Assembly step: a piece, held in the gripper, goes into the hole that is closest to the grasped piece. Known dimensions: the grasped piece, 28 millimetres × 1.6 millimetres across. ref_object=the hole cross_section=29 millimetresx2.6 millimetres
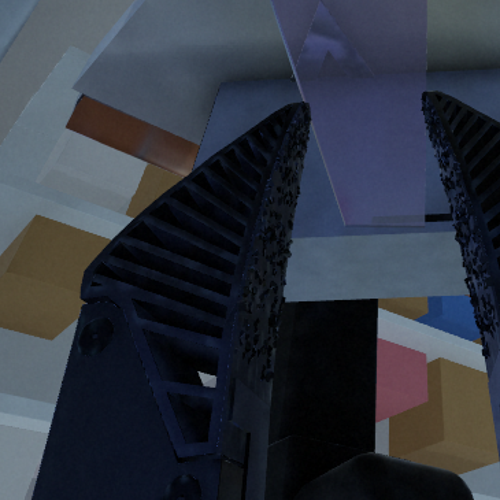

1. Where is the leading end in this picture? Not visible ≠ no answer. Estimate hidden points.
[385, 225]
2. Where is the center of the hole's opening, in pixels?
[418, 218]
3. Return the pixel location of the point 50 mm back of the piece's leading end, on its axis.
[376, 170]
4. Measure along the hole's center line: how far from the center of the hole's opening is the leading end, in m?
0.0031 m
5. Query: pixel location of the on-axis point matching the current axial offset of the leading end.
[418, 213]
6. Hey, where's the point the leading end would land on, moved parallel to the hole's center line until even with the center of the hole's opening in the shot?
[385, 229]
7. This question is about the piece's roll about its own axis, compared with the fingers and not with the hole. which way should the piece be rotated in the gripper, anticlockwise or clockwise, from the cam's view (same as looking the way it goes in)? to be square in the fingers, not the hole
anticlockwise
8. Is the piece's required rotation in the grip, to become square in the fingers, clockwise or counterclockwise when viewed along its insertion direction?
Counterclockwise
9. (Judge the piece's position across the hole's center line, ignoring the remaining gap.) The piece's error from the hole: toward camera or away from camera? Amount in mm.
Toward camera, 2.5 mm.
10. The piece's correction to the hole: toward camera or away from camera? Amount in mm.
Away from camera, 2.5 mm.
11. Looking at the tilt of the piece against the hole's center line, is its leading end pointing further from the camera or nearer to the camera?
Further
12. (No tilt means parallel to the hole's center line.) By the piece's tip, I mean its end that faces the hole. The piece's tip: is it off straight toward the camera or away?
Away, by 13°.
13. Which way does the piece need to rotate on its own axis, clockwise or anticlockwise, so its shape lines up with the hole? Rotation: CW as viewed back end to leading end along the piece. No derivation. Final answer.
Anticlockwise
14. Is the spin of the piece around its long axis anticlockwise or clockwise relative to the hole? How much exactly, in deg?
Clockwise, 2 deg
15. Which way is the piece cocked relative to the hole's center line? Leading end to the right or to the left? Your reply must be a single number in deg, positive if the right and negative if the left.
-1
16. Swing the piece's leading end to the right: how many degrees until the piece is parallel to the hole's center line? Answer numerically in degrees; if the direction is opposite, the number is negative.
1
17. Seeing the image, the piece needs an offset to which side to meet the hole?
The right
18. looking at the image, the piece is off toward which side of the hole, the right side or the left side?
the left side
